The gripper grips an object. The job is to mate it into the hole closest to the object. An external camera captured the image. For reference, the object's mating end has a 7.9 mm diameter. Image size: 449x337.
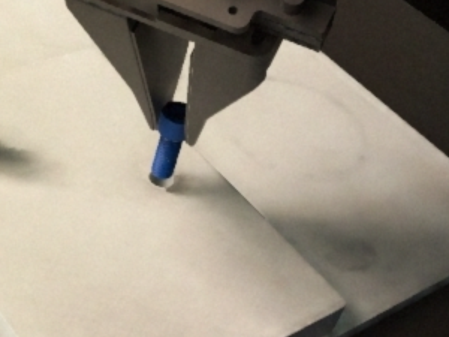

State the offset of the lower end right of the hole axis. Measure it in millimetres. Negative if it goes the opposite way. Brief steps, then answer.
Lower end at [162, 171], hole at [161, 178]
Gap along the axis ≈ 5.0 mm
Pushed straight in, it lands at [159, 181]
Its miss has a component of 1.2 px left
Scale that way ≈ 2.8 px/mm
Offset = 1.2 / 2.8 = 0.4 mm
Answer: -0.4

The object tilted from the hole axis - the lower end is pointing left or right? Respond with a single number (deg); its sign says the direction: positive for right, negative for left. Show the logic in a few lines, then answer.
Lower end at [162, 171]
20 mm back along its center line: [174, 129]
If it were straight, that would be at [174, 129]
The difference has a component of 0.4 px left
At about 2.94 px/mm, that's 0.4 / 2.94 = 0.1 mm
Its top leans asin(0.1 / 20) = 0° that way
Answer: 0

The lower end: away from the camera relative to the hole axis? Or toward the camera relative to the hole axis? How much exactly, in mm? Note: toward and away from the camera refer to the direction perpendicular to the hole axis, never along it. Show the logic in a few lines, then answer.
Lower end at [162, 171], hole at [161, 178]
Gap along the axis ≈ 5.0 mm
Pushed straight in, it lands at [159, 181]
Its miss has a component of 3.8 px toward the camera
Scale that way ≈ 1.86 px/mm
Offset = 3.8 / 1.86 = 2.0 mm
Answer: Toward, 2.0 mm

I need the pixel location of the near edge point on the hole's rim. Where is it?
[158, 186]

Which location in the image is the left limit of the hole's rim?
[149, 174]

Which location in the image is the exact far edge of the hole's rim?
[163, 170]

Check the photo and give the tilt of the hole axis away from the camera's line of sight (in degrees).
48°

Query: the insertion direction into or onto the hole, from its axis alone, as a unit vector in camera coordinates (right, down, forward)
[-0.18, 0.74, 0.65]

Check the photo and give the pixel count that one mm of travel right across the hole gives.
2.8

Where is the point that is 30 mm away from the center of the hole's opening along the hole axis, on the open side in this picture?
[180, 115]

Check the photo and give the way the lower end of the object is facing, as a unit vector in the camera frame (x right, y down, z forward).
[-0.17, 0.74, 0.66]

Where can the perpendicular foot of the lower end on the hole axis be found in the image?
[164, 168]
